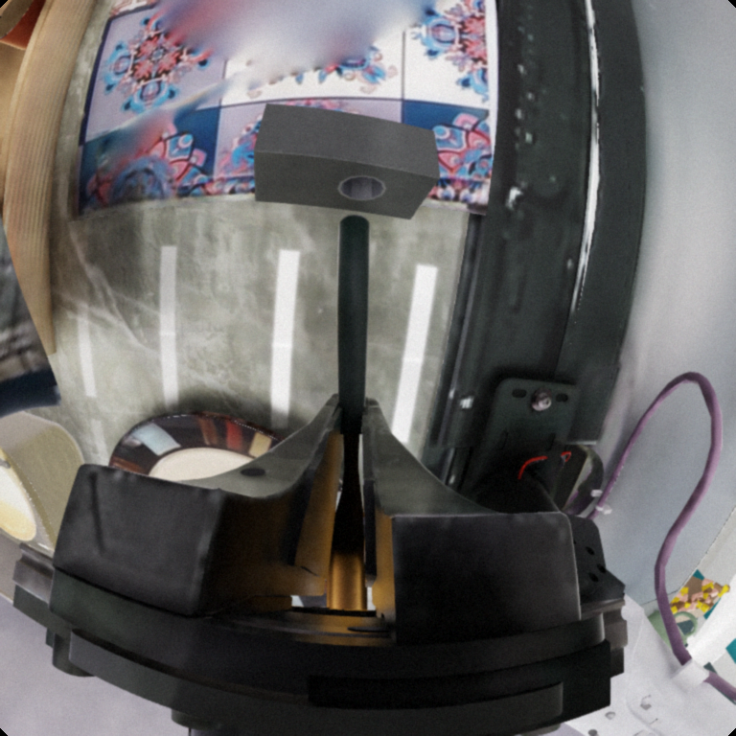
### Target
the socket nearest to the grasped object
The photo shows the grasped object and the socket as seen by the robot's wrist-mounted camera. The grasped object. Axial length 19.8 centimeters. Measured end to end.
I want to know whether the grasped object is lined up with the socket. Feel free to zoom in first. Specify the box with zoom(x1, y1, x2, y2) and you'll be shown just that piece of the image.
zoom(260, 150, 430, 320)
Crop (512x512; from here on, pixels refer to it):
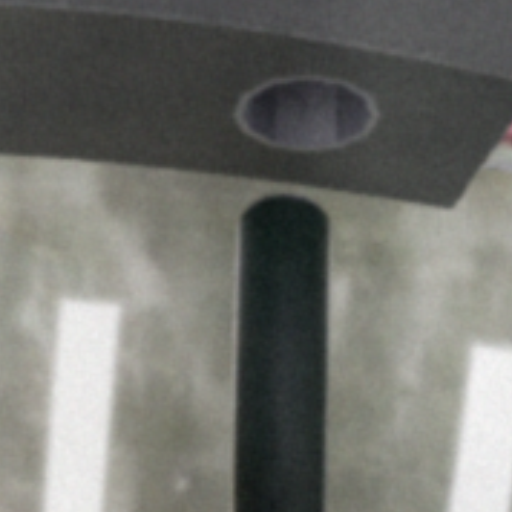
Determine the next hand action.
Move the grasped object 2.7 mm right and 10.7 mm closer to the camera. Then push it straight in.
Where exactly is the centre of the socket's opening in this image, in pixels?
[306, 114]
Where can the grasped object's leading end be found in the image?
[285, 205]
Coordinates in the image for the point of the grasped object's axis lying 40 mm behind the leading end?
[279, 464]
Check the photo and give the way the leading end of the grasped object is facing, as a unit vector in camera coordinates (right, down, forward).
[0.01, -0.99, 0.16]
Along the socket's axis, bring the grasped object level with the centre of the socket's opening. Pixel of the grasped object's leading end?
[286, 157]
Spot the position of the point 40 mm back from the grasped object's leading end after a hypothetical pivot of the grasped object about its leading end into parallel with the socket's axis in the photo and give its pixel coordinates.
[278, 465]
